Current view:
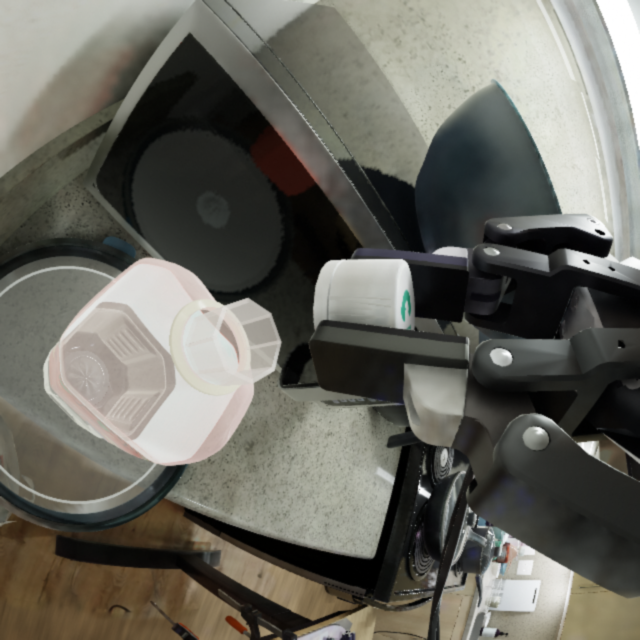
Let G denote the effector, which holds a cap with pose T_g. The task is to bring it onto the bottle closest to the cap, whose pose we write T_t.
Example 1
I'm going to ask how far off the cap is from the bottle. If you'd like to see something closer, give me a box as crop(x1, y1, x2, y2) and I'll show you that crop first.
crop(150, 150, 470, 470)
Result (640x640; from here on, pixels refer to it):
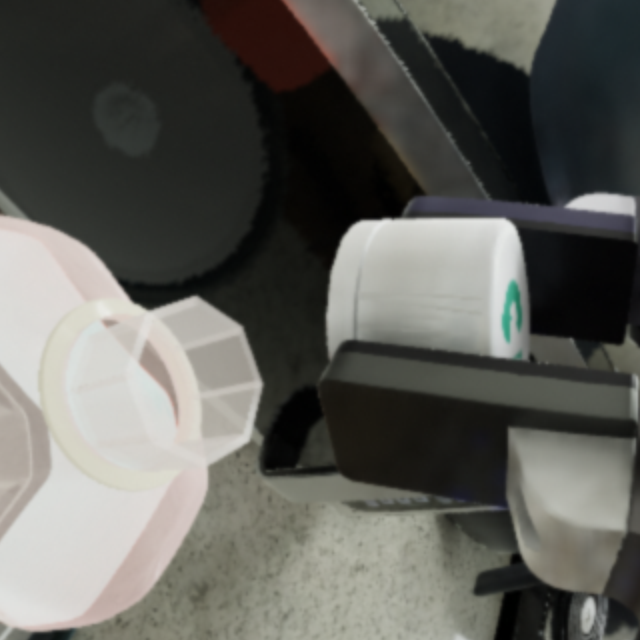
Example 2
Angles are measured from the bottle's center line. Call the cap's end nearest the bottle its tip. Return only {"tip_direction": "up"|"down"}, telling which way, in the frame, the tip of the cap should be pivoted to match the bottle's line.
{"tip_direction": "down"}
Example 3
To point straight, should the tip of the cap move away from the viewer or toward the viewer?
away
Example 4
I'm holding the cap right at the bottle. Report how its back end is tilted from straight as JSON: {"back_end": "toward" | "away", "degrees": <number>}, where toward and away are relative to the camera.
{"back_end": "away", "degrees": 11}
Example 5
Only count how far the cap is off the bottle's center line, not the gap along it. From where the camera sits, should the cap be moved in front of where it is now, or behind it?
in front
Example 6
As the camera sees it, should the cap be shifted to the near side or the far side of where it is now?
the near side
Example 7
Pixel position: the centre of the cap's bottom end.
(367, 326)
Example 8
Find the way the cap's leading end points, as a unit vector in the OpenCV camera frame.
[-0.89, -0.01, 0.45]
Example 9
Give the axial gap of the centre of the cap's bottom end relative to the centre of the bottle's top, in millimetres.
16.3 mm
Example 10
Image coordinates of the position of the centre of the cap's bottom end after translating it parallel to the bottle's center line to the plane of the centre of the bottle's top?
(290, 345)
